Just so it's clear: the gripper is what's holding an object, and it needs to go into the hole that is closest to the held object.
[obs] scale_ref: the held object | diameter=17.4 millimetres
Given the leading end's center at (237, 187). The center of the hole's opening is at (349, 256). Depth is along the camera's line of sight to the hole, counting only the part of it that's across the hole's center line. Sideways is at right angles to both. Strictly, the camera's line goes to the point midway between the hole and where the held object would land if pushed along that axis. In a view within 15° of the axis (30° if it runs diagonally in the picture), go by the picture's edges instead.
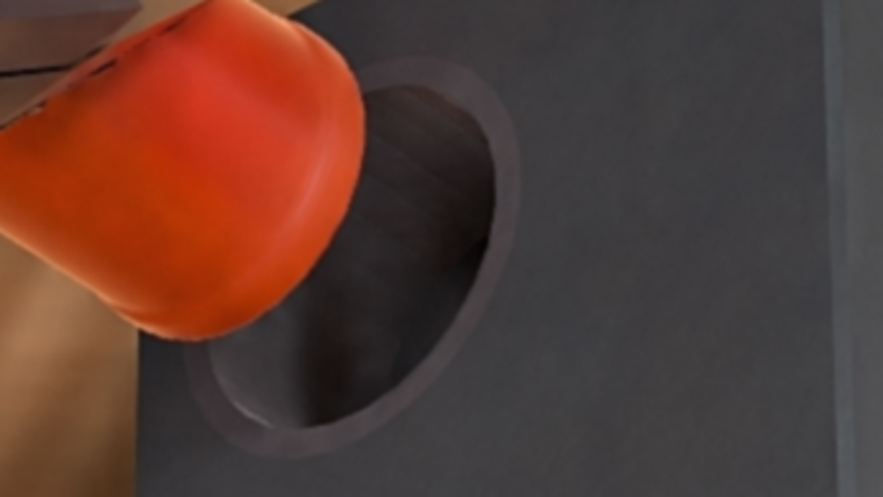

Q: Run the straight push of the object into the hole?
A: Yes. It's lined up and straight, so guide it straight in.
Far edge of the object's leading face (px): (147, 128)
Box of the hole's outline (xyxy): [206, 85, 495, 428]
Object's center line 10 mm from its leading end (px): (108, 105)
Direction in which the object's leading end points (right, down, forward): [0.63, 0.37, 0.68]
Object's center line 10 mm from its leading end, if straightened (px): (107, 102)
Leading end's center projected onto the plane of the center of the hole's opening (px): (345, 258)
